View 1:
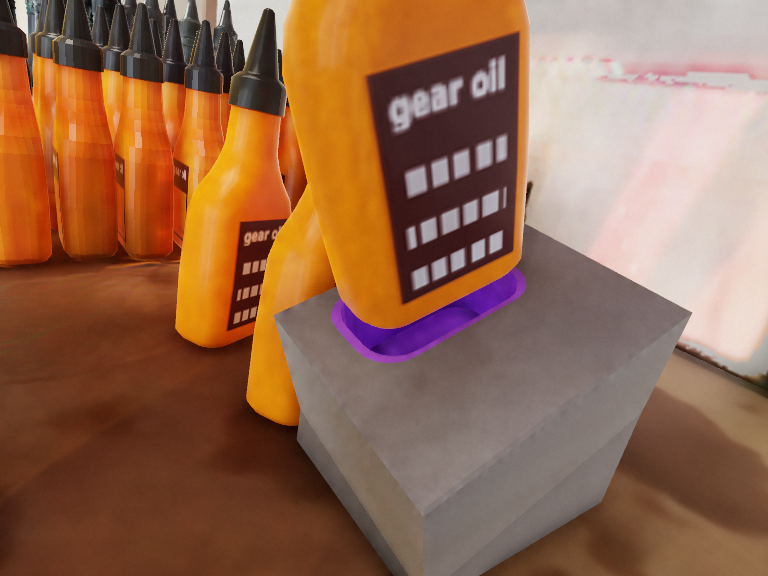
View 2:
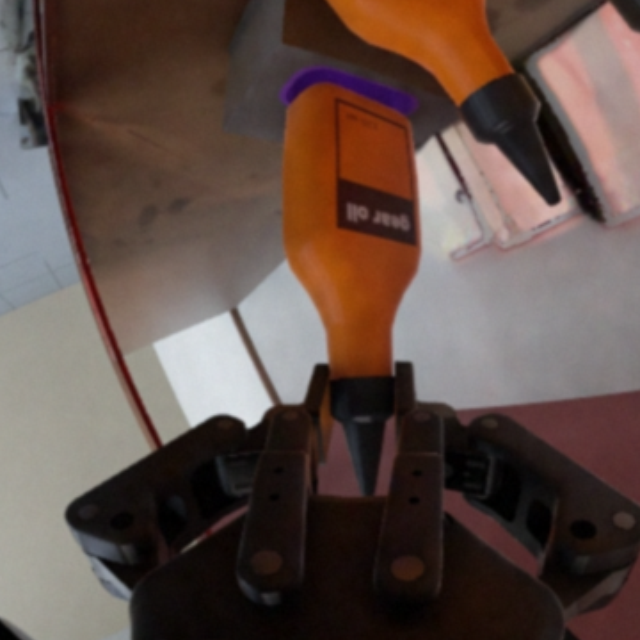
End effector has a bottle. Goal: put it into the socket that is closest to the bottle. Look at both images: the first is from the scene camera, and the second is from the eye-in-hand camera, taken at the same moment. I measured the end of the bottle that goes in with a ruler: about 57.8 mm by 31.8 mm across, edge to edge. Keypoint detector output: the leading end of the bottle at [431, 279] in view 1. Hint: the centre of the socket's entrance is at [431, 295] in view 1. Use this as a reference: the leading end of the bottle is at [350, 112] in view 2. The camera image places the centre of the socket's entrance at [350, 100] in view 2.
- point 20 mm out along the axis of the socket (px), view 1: [431, 243]
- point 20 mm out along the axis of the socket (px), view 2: [352, 137]
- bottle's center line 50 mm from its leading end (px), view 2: [353, 212]
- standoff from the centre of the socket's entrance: 6.8 mm
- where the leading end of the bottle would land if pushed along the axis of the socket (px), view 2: [350, 100]
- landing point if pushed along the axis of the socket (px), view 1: [431, 296]
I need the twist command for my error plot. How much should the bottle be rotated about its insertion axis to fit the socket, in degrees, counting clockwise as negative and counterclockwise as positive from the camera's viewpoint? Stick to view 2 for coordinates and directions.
4°
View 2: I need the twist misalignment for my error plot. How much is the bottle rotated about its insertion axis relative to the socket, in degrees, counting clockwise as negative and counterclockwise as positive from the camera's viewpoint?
-4°
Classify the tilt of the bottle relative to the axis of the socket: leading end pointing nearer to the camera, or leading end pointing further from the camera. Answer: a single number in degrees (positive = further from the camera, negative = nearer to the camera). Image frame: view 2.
6
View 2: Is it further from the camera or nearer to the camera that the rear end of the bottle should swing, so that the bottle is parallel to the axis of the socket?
further
